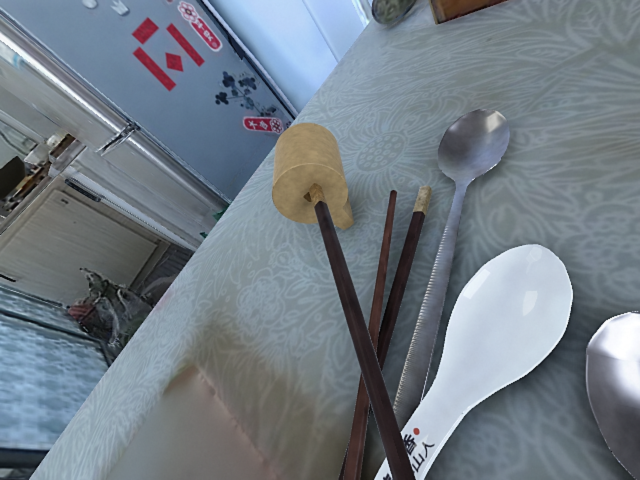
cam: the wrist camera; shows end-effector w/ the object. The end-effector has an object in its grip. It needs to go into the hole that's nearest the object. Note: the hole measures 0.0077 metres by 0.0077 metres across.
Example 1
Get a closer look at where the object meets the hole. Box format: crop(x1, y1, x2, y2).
crop(260, 130, 360, 230)
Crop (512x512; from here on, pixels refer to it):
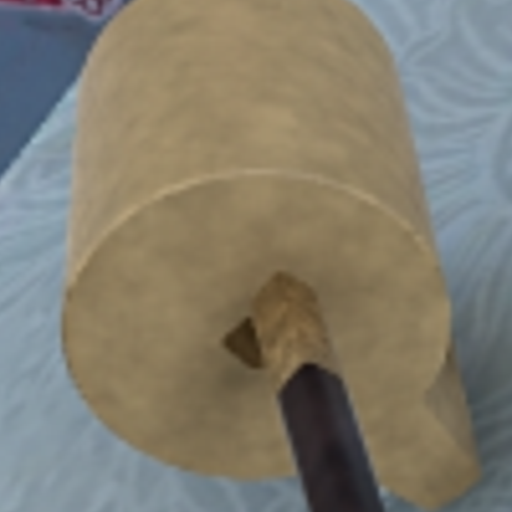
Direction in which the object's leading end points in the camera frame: [-0.17, -0.64, 0.75]
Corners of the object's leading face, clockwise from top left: x=276, y=263, x=319, y=289, x=287, y=329, x=244, y=304
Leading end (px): x=282, y=296
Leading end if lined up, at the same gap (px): x=258, y=353
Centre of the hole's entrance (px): x=257, y=341
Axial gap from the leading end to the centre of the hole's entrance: 2 mm

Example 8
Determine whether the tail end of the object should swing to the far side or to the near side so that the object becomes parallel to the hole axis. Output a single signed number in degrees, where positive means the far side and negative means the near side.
5.8

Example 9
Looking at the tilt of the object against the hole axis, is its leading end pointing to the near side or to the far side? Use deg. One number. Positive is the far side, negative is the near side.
5.8

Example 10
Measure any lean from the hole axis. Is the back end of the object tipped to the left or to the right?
right

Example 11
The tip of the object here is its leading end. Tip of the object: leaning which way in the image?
Left

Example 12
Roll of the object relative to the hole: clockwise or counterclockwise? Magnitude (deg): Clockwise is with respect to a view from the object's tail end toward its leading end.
Can't tell exactly from this view: somewhere between 11.0 degrees clockwise and 18.0 degrees counterclockwise. A closer look or another angle would help.
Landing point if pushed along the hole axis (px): x=280, y=285
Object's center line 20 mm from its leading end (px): x=308, y=382

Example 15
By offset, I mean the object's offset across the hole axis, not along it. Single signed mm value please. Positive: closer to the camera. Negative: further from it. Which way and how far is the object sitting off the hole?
9

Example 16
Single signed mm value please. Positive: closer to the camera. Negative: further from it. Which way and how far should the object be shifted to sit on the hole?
-9
